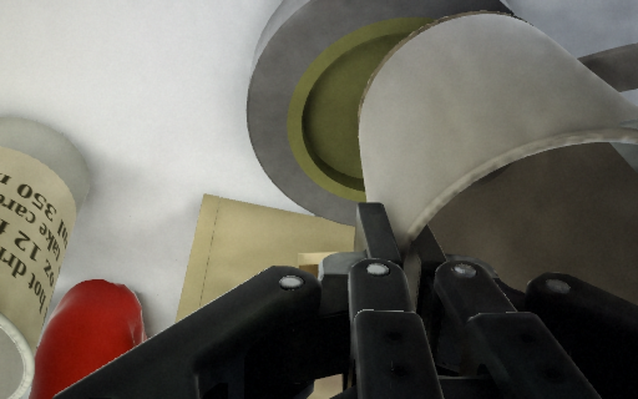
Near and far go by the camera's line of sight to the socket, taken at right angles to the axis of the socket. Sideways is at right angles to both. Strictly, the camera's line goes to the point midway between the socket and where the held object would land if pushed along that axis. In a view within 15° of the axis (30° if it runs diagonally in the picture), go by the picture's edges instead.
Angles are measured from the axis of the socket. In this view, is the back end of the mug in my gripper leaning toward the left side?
No
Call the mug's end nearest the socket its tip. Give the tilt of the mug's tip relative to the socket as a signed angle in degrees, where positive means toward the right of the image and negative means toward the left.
-3°
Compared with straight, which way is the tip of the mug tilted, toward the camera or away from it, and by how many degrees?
Away from the camera, 4°
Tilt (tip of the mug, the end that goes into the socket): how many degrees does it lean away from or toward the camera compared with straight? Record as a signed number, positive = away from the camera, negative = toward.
4°
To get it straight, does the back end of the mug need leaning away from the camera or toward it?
Away from the camera
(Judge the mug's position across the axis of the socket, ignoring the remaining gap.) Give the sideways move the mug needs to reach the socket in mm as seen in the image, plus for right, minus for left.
-27 mm
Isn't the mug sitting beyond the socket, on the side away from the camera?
No
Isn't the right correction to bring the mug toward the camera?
No
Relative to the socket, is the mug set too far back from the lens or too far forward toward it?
Too far forward toward the lens, 11 mm.
